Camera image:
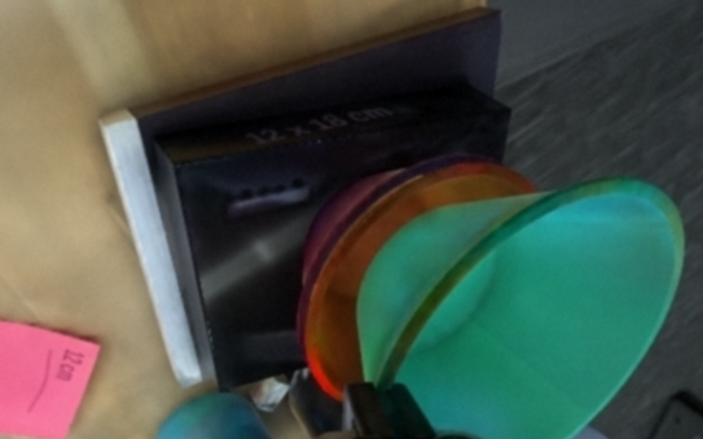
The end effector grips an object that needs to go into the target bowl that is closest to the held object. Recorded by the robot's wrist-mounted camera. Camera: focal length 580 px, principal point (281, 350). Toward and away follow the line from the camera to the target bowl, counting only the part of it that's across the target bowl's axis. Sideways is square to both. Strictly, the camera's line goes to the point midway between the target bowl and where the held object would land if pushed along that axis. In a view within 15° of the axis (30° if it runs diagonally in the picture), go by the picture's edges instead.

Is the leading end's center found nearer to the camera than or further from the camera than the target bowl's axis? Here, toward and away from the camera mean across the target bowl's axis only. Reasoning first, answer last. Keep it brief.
Leading end at (425, 283), target bowl at (433, 302)
Gap along the axis ≈ 12.6 mm
Pushed straight in, it lands at (407, 267)
Its miss has a component of 42.9 px nearer to the camera
Scale that way ≈ 1.61 px/mm
Offset = 42.9 / 1.61 = 26.6 mm
=> Nearer
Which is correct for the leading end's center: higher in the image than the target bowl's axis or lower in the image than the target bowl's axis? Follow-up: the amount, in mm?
Higher, 3.7 mm
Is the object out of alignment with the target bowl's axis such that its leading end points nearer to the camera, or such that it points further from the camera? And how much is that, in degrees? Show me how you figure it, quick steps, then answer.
If it were straight, the object would be seen about 48° from end-on
It's seen about 49° from end-on
Its rear end leans 49 - 48 = 1° further from the camera, so its leading end points nearer to the camera
=> Nearer, 1°
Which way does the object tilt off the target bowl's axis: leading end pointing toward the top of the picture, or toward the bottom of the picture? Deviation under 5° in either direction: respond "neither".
neither
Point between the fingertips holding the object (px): (373, 413)
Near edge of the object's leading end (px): (381, 243)
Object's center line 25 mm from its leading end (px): (468, 316)
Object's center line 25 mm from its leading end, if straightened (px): (465, 318)
